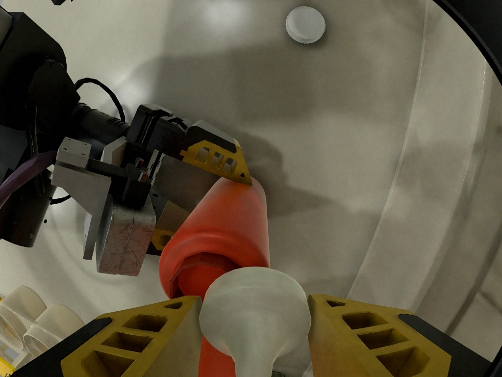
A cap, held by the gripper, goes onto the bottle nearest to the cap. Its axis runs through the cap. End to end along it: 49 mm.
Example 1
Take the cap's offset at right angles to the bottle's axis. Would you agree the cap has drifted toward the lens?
Yes
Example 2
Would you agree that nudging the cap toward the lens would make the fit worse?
Yes
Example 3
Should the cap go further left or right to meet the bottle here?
left
